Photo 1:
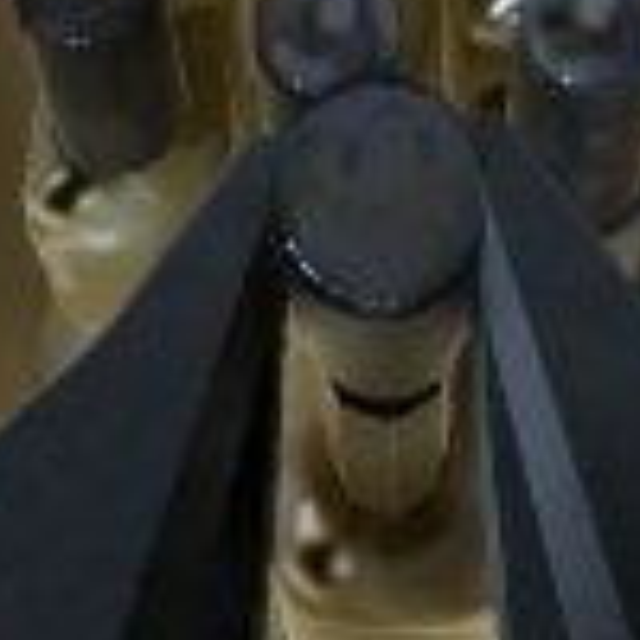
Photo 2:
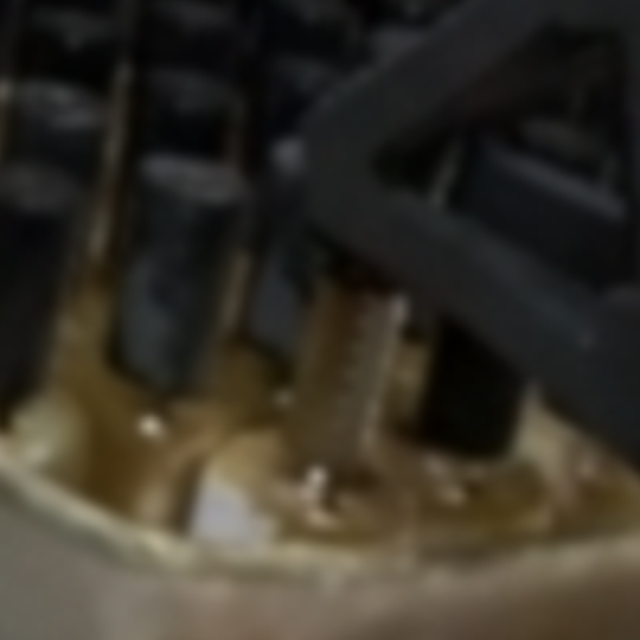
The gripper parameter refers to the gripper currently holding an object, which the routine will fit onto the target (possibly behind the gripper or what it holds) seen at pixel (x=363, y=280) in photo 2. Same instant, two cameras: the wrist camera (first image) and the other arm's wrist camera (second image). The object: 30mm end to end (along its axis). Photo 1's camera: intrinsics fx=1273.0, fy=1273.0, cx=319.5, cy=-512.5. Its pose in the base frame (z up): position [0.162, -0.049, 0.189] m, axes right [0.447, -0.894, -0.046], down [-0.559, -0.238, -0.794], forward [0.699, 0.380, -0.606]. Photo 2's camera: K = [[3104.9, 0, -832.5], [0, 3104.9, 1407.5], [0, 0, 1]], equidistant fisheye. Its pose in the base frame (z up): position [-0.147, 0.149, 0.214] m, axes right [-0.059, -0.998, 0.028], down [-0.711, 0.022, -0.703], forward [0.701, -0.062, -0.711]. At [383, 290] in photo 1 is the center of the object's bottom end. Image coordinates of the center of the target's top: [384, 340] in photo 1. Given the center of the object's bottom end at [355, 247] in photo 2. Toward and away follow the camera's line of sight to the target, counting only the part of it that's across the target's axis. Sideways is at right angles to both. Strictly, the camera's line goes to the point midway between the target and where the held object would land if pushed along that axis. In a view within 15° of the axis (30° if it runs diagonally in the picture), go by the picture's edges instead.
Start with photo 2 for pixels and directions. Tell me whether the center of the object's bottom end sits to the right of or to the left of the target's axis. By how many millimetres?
left, 2.1 mm
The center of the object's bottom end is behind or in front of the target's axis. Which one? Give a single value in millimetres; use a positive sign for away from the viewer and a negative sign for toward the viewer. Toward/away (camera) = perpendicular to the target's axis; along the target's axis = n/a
+1.6
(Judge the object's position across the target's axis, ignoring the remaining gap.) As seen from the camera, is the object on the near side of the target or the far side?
far
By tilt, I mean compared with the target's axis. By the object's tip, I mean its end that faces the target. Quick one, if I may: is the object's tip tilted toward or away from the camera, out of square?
Away
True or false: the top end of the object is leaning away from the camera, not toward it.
False
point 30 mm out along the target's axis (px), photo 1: [377, 179]
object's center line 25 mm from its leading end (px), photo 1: [378, 205]
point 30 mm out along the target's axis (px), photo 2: [412, 70]
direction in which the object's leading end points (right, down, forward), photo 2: [-0.10, 0.60, 0.79]
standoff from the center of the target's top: 3.5 mm
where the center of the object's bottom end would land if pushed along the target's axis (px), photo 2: [349, 271]
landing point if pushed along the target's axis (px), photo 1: [384, 307]
